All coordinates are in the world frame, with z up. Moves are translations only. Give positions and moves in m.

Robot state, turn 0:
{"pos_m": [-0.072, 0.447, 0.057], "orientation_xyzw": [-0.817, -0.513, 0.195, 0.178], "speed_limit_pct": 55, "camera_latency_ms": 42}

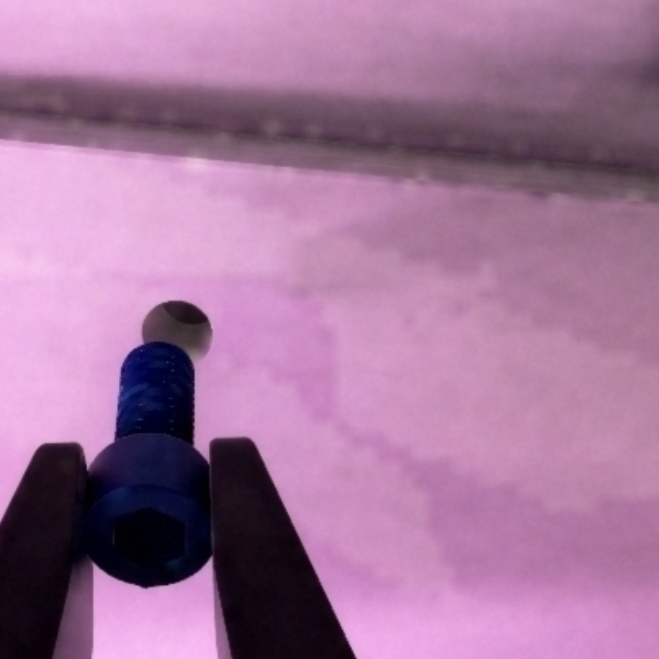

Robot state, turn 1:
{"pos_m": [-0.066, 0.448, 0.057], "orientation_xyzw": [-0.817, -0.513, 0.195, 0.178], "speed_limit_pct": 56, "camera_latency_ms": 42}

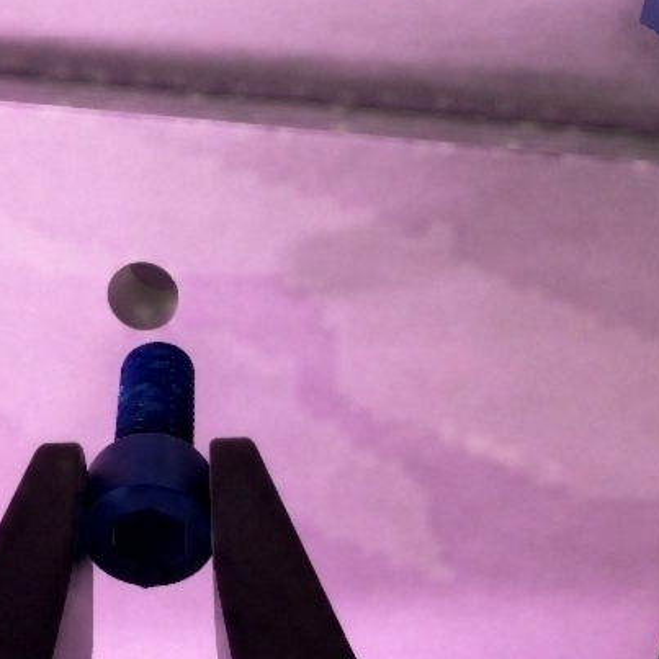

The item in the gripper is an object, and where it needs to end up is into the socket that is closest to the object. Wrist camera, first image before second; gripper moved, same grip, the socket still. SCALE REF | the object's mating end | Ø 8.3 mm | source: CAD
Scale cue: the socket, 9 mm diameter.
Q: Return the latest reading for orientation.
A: [-0.817, -0.513, 0.195, 0.178]
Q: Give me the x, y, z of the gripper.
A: [-0.066, 0.448, 0.057]
